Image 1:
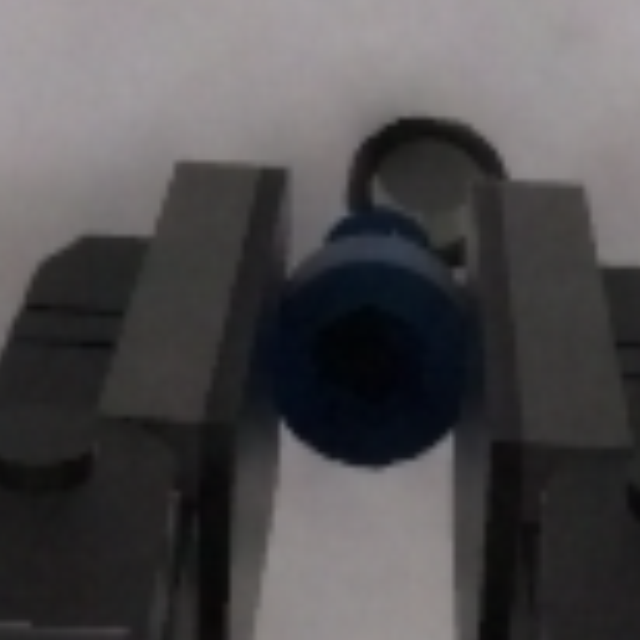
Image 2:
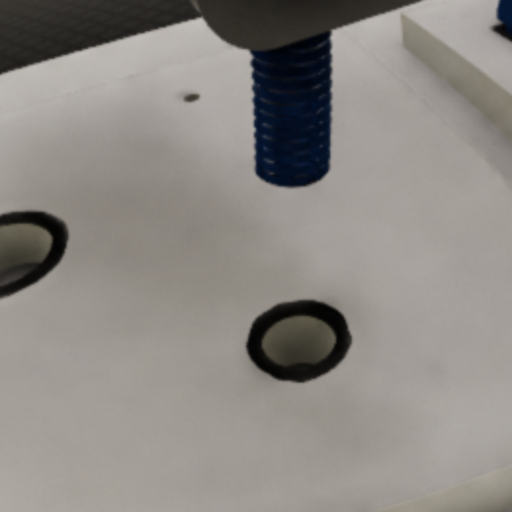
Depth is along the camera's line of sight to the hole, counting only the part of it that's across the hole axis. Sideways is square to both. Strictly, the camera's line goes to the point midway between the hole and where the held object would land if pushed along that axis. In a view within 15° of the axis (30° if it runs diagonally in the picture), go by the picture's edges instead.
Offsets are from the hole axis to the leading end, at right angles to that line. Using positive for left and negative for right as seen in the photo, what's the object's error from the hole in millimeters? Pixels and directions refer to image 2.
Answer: -0.7 mm
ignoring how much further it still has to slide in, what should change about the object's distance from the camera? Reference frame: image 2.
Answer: make it closer
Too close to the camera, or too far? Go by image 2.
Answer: Too far.
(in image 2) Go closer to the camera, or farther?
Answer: Closer.
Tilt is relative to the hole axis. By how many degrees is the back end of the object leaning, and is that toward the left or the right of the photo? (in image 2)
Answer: 7°, toward the right.
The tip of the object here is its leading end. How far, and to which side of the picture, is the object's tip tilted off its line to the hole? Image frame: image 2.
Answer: 7° to the left
